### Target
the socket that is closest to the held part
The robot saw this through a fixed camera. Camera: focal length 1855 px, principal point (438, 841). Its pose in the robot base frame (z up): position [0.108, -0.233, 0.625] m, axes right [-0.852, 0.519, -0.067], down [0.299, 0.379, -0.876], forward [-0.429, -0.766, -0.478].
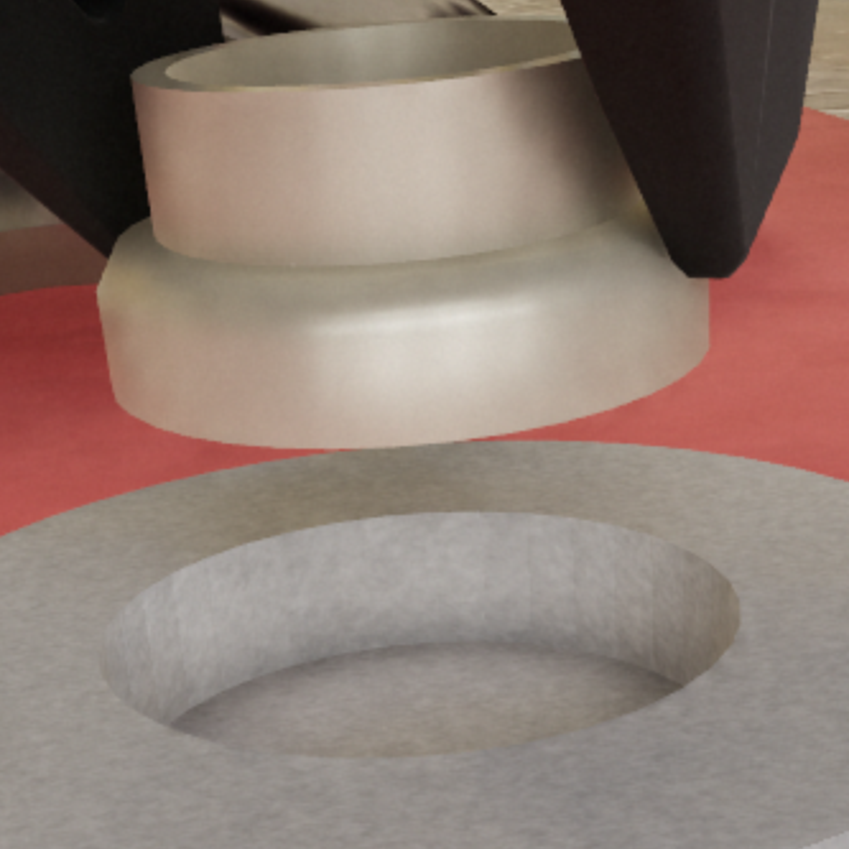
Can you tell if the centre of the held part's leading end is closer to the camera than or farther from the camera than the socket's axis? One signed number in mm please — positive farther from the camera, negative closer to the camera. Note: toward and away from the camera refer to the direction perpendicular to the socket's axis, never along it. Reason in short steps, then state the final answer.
Bottom at (410, 353), socket at (418, 616)
Gap along the axis ≈ 17.1 mm
Pushed straight in, it lands at (428, 604)
Its miss has a component of 11.1 px farther from the camera
Scale that way ≈ 5.44 px/mm
Offset = 11.1 / 5.44 = 2.0 mm
Answer: 2.0
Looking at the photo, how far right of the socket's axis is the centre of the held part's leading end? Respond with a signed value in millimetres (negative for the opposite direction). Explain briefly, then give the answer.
Bottom at (410, 353), socket at (418, 616)
Gap along the axis ≈ 17.1 mm
Pushed straight in, it lands at (428, 604)
Its miss has a component of 11.6 px right
Scale that way ≈ 14.74 px/mm
Offset = 11.6 / 14.74 = 0.8 mm
Answer: 0.8
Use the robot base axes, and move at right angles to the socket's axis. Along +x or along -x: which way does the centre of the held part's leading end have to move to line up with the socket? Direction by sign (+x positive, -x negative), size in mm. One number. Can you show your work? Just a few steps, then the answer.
Move right ≈ -0.8 mm, along [-0.87, 0.49, 0.00]
Move farther from the camera ≈ -2.0 mm, along [-0.49, -0.87, 0.00]
x: -0.8 × -0.87 + -2.0 × -0.49 = 1.7 mm
Answer: 1.7
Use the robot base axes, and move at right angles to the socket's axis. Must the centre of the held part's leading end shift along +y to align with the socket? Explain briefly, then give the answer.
Move right ≈ -0.8 mm, along [-0.87, 0.49, 0.00]
Move farther from the camera ≈ -2.0 mm, along [-0.49, -0.87, 0.00]
y: -0.8 × 0.49 + -2.0 × -0.87 = 1.3 mm
Answer: yes
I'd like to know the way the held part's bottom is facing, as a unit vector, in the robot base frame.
[-0.02, -0.01, -1.00]
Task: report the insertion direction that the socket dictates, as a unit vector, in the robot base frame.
[0.00, 0.00, -1.00]
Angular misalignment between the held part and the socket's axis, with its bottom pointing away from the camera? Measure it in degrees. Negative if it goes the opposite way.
1
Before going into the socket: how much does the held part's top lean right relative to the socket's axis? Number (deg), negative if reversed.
-1
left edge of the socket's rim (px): (99, 640)
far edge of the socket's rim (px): (411, 513)
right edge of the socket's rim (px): (736, 592)
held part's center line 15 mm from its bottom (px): (389, 104)
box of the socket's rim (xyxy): [100, 511, 741, 758]
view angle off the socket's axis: 68 degrees
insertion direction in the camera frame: [0.07, 0.88, 0.48]
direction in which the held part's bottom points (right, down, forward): [0.08, 0.87, 0.50]
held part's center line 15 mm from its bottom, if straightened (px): (391, 103)
